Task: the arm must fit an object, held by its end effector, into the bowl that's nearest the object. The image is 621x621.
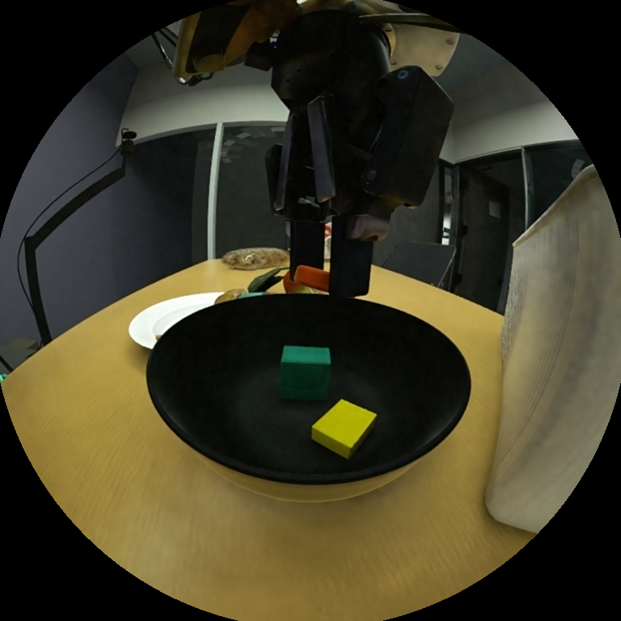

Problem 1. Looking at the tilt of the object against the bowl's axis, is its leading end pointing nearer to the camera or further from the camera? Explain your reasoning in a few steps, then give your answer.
If it were straight, the object would be seen about 77° from end-on
It's seen about 87° from end-on
Its top leans 87 - 77 = 10° further from the camera, so its leading end points nearer to the camera
Final answer: nearer
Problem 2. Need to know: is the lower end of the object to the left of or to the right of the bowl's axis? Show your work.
Leading end at (324, 290), bowl at (310, 331)
Gap along the axis ≈ 20.7 mm
Pushed straight in, it lands at (322, 324)
Its miss has a component of 10.7 px to the right
Scale that way ≈ 1.76 px/mm
Offset = 10.7 / 1.76 = 6.1 mm
Final answer: right
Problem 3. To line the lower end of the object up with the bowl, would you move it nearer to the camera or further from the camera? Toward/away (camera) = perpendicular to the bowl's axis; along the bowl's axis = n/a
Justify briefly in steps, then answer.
Leading end at (324, 290), bowl at (310, 331)
Gap along the axis ≈ 20.7 mm
Pushed straight in, it lands at (322, 324)
Its miss has a component of 7.4 px further from the camera
Scale that way ≈ 0.69 px/mm
Offset = 7.4 / 0.69 = 10.7 mm
Final answer: nearer
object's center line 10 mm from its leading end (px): (329, 273)
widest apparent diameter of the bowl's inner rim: 316 px
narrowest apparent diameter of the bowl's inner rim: 180 px
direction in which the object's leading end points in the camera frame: [-0.27, 0.95, 0.15]
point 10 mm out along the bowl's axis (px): (311, 314)
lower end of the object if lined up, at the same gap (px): (312, 294)
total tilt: 16°
